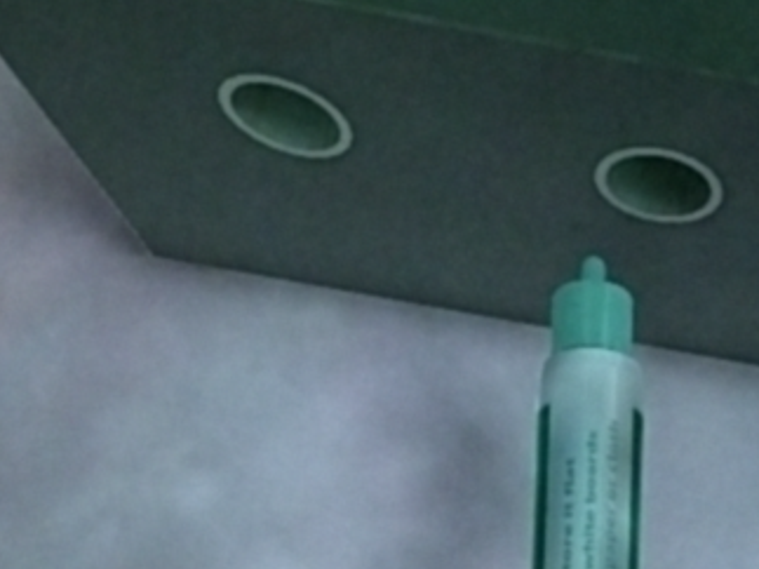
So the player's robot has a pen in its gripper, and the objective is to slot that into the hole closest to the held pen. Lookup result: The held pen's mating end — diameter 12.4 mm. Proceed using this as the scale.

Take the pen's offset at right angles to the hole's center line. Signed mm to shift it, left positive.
-8.0 mm
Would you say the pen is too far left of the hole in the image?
Yes
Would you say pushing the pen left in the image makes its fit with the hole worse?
Yes
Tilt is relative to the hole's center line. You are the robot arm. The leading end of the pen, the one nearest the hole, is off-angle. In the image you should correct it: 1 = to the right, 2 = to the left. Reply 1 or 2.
1
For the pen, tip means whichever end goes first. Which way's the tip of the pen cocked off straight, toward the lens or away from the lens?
Away
